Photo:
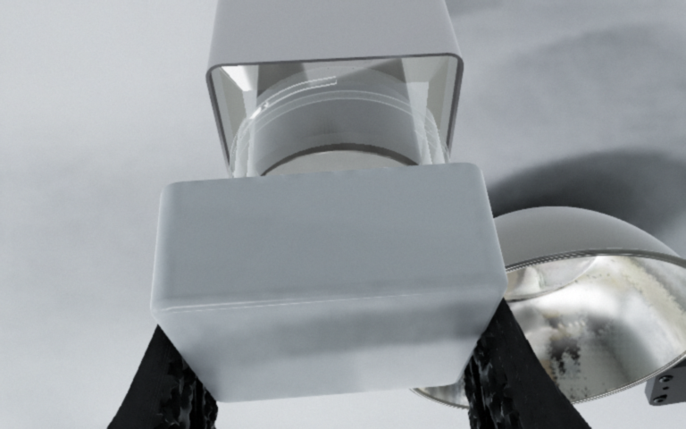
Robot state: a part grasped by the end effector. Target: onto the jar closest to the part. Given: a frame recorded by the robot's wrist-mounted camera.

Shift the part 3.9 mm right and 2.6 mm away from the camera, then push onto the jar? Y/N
No. Swing the part's tail end 10° toward the camera, pivoting on its leading end. Then make that move, and guide it straight on.

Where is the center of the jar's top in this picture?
x=342, y=215

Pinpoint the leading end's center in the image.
x=327, y=249

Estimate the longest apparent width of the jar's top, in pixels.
220

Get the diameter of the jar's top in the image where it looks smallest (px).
143

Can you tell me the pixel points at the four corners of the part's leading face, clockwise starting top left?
x=155, y=182, x=486, y=159, x=443, y=294, x=217, y=311

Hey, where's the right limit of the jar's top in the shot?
x=452, y=209

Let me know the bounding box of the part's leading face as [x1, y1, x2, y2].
[155, 159, 486, 311]

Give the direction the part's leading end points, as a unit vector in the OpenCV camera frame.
[-0.08, -0.85, 0.52]

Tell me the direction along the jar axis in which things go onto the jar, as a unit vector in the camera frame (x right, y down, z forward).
[-0.05, -0.76, 0.65]

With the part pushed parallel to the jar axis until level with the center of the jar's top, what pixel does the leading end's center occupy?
x=325, y=209

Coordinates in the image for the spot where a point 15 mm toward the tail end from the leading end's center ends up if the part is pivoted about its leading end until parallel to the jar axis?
x=330, y=307
